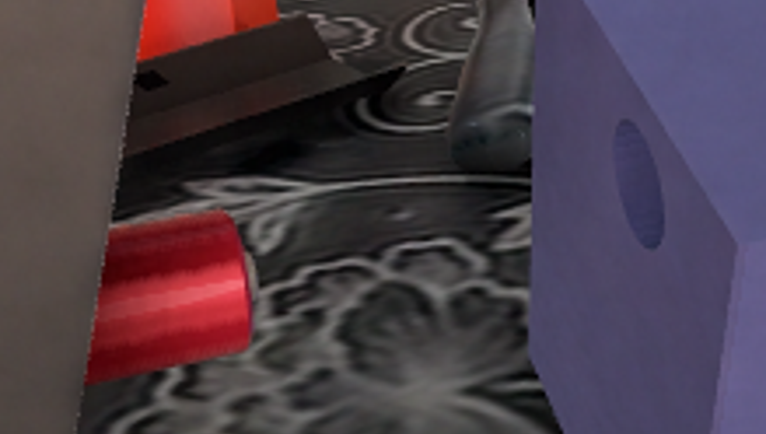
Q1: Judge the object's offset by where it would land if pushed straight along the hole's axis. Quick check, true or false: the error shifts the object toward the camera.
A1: True

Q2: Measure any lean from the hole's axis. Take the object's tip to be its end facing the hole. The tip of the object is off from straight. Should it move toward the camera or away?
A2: toward

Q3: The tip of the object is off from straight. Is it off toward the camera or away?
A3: away
